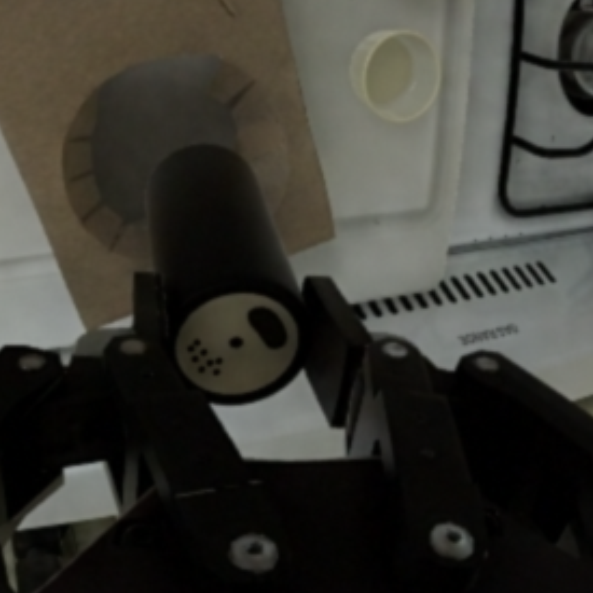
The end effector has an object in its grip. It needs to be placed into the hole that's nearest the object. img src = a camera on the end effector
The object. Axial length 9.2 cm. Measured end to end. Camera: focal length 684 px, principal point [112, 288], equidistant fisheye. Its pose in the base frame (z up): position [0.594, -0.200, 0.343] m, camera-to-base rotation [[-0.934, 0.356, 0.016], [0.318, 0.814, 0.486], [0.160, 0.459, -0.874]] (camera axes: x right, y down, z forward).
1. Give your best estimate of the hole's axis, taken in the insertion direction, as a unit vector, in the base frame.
[0.00, 0.00, -1.00]

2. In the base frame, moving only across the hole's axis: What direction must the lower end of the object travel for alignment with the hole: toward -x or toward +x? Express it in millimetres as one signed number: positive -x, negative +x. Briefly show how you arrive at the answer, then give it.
Move to the right ≈ -6.9 mm, along [-0.95, 0.32, 0.00]
Move toward the bottom of the picture ≈ -10.7 mm, along [0.32, 0.95, 0.00]
x: -6.9 × -0.95 + -10.7 × 0.32 = 3.1 mm
Answer: -3.1

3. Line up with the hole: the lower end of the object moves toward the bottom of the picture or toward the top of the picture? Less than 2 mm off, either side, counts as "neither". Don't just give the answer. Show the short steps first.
Leading end at [202, 196], hole at [180, 163]
Gap along the axis ≈ 5.9 mm
Pushed straight in, it lands at [197, 191]
Its miss has a component of 28.2 px toward the bottom of the picture
Scale that way ≈ 2.65 px/mm
Offset = 28.2 / 2.65 = 10.6 mm
Answer: up

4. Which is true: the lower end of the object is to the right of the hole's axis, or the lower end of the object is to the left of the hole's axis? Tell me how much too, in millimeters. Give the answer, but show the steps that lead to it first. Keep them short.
Leading end at [202, 196], hole at [180, 163]
Gap along the axis ≈ 5.9 mm
Pushed straight in, it lands at [197, 191]
Its miss has a component of 18.6 px to the right
Scale that way ≈ 2.7 px/mm
Offset = 18.6 / 2.7 = 6.9 mm
Answer: 6.9 mm right

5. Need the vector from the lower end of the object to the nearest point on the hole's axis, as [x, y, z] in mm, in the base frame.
[3.1, -12.3, 0.0]

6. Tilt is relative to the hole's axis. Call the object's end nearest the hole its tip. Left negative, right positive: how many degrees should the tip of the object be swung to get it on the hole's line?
-10°

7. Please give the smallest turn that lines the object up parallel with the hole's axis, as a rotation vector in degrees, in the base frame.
[-1, -11, 0]

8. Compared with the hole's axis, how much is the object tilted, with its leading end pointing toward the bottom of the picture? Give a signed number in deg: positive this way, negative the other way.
-3

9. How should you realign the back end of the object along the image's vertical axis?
Tilt it up

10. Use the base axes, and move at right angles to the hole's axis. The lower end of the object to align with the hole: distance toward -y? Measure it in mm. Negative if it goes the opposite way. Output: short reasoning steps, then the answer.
Move to the right ≈ -6.9 mm, along [-0.95, 0.32, 0.00]
Move toward the bottom of the picture ≈ -10.7 mm, along [0.32, 0.95, 0.00]
y: -6.9 × 0.32 + -10.7 × 0.95 = -12.4 mm
Answer: +12.4

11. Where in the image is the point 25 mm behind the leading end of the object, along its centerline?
[209, 226]

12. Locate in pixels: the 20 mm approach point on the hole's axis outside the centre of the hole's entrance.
[195, 181]

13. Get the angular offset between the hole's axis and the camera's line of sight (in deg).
23

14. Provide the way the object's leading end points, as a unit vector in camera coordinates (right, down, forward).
[0.02, -0.51, 0.86]
